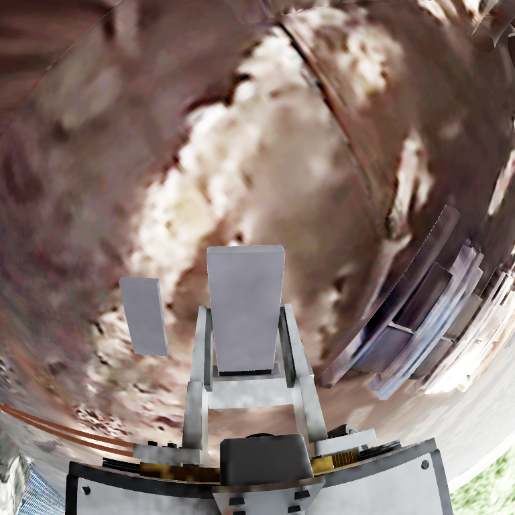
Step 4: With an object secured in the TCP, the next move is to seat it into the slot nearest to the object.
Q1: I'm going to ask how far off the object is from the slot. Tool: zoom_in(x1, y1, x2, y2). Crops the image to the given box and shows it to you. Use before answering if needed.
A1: zoom_in(150, 170, 390, 410)
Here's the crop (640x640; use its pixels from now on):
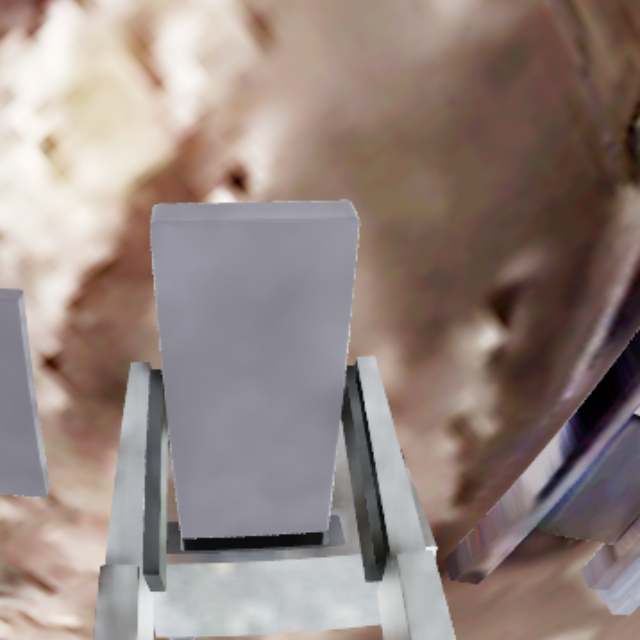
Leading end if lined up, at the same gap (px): (253, 525)
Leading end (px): (254, 523)

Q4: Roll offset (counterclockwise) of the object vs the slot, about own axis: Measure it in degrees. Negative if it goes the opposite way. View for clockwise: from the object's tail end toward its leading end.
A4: 1
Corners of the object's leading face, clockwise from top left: (181, 513), (323, 506), (328, 532), (181, 539)
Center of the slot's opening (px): (254, 535)
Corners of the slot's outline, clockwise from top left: (181, 524), (324, 518), (329, 544), (180, 550)
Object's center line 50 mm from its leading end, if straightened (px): (251, 366)
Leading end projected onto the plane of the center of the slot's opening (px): (254, 533)
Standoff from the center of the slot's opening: 3.9 mm
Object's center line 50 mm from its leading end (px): (253, 380)

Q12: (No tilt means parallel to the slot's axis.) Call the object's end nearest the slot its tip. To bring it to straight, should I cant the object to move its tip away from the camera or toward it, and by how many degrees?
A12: Tip toward the camera, 6°

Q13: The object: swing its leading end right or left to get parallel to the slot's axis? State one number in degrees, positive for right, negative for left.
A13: 0

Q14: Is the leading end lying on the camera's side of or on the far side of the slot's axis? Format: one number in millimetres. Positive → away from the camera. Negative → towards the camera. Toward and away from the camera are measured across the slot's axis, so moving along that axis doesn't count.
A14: 0.6
